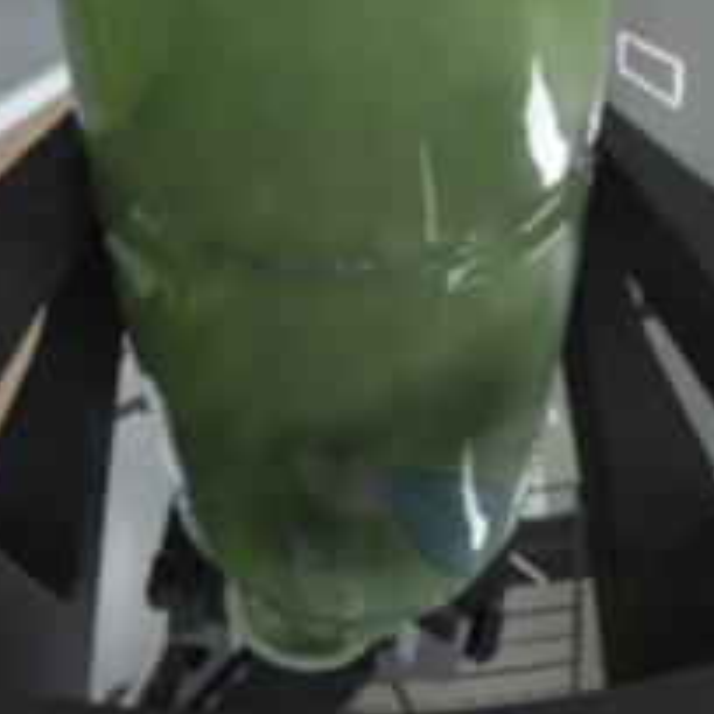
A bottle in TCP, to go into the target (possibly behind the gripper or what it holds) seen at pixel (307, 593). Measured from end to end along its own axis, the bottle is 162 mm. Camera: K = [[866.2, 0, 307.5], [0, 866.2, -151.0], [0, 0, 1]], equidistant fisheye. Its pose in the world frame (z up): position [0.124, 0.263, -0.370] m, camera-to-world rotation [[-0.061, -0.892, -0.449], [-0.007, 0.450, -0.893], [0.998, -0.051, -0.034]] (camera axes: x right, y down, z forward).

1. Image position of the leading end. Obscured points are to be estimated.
[355, 587]
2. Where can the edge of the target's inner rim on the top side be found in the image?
[307, 529]
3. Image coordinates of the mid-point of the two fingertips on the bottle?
[334, 113]
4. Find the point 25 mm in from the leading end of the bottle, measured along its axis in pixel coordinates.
[353, 529]
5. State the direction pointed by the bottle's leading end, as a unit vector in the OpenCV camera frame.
[0.05, 0.96, 0.28]
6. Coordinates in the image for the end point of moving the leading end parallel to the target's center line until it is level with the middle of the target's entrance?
[355, 592]
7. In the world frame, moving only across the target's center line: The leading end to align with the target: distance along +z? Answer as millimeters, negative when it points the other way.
-9.1
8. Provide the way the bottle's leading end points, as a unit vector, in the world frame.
[-0.98, 0.18, -0.01]
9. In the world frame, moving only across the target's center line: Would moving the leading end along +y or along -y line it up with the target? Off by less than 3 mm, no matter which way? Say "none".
none
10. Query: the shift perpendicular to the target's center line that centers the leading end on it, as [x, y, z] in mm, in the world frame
[0.0, -0.1, -9.1]
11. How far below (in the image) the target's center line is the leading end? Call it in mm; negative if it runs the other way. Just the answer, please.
+0.1
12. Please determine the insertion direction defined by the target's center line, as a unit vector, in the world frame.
[-1.00, -0.07, 0.00]
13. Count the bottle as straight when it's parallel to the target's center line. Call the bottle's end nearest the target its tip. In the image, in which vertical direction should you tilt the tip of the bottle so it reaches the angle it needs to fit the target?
Up
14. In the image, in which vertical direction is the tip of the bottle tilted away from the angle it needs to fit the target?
Down
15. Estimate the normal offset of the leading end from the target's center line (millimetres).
9.1
